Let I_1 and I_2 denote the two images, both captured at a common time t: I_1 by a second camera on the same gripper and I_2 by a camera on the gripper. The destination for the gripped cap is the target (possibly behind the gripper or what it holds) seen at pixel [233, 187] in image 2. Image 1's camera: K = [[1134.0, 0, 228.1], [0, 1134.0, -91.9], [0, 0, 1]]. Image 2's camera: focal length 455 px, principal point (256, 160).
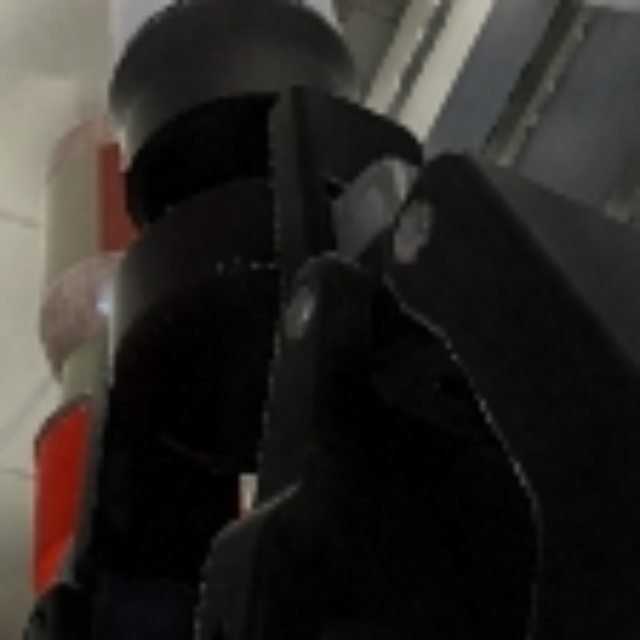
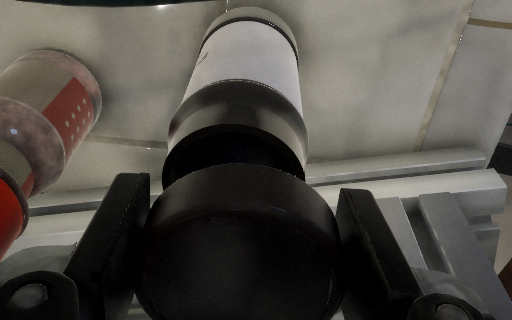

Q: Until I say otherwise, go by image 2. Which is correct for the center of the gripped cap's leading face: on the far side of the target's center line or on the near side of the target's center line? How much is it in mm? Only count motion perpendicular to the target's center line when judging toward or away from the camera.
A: Near side, 1.9 mm

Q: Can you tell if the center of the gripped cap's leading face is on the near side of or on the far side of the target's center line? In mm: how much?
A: Near side, 1.9 mm

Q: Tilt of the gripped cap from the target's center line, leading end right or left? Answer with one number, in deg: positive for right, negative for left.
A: -1

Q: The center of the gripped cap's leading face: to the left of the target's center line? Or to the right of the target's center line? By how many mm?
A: Right, 3.3 mm

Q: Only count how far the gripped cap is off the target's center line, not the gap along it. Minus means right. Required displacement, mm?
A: 3.3 mm

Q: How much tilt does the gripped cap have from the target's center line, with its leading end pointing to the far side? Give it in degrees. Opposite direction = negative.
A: 1
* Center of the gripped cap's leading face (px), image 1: (269, 291)
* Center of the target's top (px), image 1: (248, 187)
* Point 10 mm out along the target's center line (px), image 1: (256, 235)
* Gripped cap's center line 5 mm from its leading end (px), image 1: (274, 320)
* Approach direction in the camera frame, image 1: [-0.11, -0.53, 0.84]
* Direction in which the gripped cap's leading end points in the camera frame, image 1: [-0.10, -0.51, 0.85]
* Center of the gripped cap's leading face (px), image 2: (241, 243)
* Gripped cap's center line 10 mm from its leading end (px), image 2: (239, 275)
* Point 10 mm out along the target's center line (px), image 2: (231, 210)
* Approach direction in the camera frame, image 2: [0.02, -0.55, 0.83]
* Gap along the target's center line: 23.7 mm
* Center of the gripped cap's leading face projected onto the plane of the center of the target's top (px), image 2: (245, 182)
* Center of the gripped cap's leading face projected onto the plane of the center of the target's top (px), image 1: (249, 170)

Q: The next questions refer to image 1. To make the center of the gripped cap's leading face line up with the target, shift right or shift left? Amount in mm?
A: Left, 0.5 mm
